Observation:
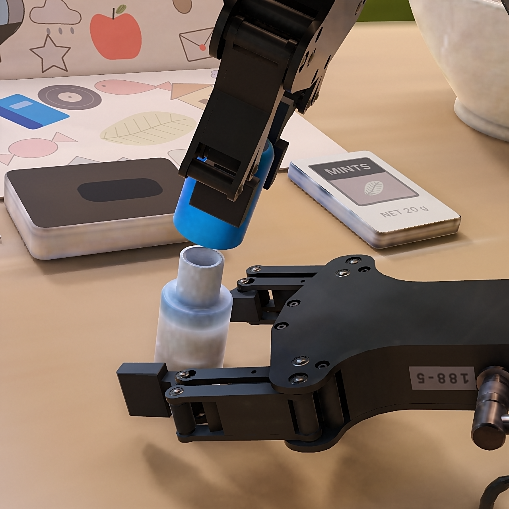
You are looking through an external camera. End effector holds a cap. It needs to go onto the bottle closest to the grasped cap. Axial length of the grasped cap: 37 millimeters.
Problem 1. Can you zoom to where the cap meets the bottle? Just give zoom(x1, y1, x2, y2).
zoom(160, 180, 280, 300)
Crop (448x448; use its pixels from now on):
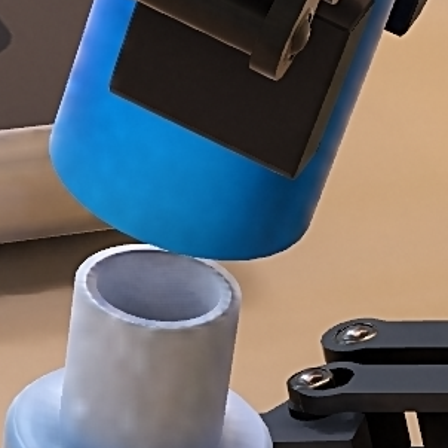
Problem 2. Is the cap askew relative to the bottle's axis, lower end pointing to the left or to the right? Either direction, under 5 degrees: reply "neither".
left
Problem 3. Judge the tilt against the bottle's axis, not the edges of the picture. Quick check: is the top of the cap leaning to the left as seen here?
No.
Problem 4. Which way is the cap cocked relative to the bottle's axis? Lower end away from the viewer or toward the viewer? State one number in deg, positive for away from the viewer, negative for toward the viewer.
3
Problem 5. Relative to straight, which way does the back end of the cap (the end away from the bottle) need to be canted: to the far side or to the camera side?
Far side
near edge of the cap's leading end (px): (170, 251)
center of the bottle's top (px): (158, 287)
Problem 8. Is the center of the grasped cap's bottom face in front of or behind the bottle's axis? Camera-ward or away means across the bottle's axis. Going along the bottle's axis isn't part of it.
behind
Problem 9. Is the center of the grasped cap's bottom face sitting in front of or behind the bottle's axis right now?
behind
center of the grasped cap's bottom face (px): (181, 176)
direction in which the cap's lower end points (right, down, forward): [-0.31, 0.78, 0.54]
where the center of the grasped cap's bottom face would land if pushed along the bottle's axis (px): (169, 270)
